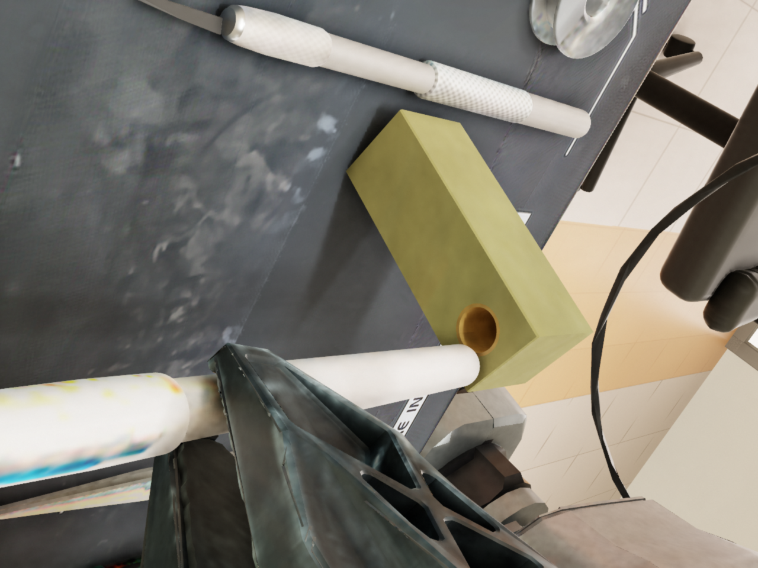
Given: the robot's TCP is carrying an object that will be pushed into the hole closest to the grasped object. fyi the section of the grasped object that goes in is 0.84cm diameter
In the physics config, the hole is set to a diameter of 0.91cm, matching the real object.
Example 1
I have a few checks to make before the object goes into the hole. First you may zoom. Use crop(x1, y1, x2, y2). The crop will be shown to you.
crop(260, 280, 510, 530)
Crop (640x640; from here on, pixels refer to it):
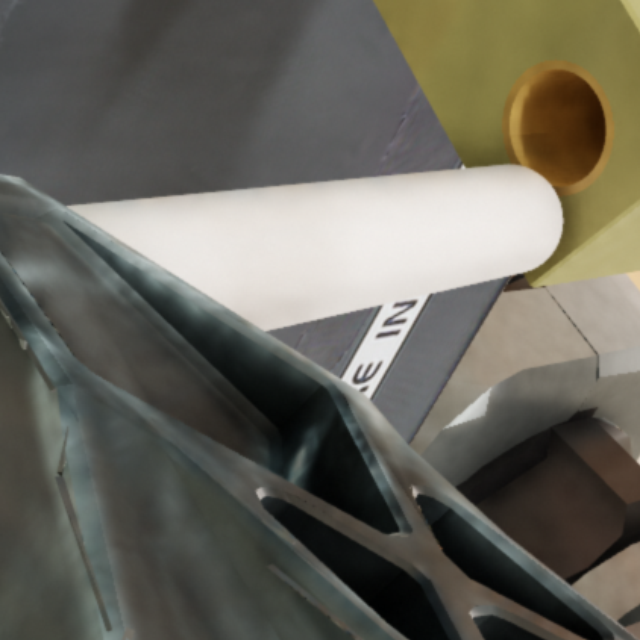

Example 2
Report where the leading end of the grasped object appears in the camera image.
(512, 218)

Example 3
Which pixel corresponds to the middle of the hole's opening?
(556, 127)

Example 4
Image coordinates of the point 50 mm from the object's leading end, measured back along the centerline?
(202, 268)

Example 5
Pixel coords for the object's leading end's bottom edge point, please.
(517, 273)

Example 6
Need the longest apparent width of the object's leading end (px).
110 px

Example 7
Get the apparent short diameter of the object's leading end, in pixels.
102 px

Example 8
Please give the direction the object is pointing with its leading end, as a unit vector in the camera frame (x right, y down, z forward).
[0.43, 0.03, 0.90]

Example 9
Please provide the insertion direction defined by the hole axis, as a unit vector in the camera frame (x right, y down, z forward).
[0.67, 0.00, 0.74]

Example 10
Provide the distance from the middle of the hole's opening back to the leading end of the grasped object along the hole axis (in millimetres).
2.2 mm

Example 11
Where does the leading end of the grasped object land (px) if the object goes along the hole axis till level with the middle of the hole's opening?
(529, 216)

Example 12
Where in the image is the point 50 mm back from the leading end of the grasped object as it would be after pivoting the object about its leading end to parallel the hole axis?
(8, 278)

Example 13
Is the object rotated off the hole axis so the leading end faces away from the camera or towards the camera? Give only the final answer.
away

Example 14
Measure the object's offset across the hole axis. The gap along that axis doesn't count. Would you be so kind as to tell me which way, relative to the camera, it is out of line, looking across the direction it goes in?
Away from the camera

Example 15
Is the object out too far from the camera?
Yes

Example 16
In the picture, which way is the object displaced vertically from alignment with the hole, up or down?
Down
